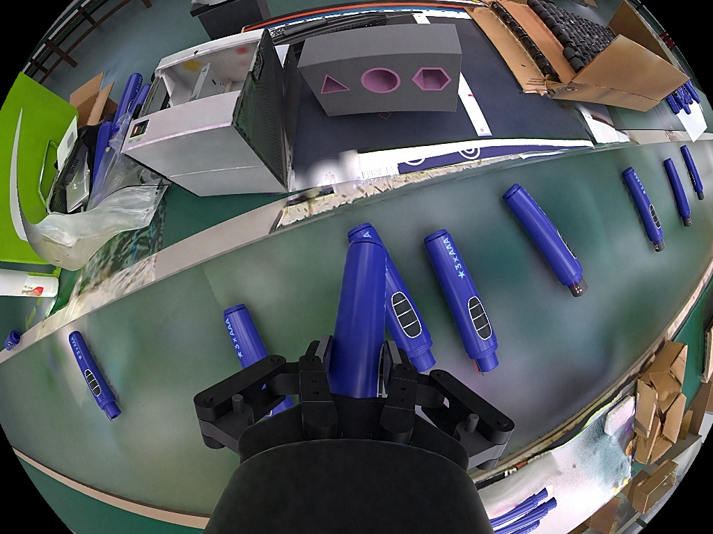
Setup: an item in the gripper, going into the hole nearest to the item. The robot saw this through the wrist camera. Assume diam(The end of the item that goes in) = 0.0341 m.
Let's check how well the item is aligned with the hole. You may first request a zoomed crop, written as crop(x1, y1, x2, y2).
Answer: crop(130, 40, 540, 450)
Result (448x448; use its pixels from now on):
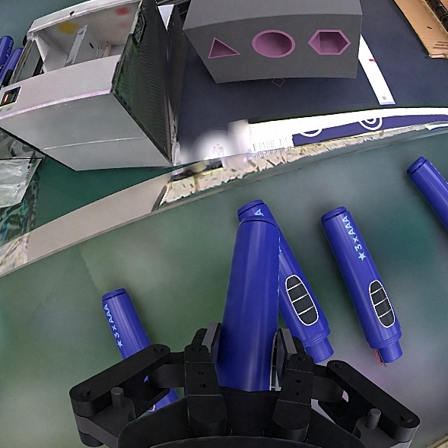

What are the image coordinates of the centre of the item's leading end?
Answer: (258, 224)

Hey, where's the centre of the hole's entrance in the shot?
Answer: (273, 44)

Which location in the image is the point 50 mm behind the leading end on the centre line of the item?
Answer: (253, 286)

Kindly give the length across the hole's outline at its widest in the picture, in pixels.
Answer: 37 px

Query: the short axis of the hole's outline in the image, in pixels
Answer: 23 px

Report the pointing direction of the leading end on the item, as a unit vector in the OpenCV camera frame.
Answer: [0.09, -0.89, 0.45]

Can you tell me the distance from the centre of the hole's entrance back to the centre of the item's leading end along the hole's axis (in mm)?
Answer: 177 mm

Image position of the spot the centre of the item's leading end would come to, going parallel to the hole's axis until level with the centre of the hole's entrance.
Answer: (270, 44)

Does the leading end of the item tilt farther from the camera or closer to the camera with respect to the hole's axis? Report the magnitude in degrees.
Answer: Farther, 23.1°

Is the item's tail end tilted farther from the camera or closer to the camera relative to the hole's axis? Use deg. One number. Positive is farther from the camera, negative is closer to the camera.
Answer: -23.1

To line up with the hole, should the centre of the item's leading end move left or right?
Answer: Right

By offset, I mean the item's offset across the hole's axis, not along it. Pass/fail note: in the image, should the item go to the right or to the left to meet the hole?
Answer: To the right

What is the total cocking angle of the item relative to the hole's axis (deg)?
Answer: 23.1°
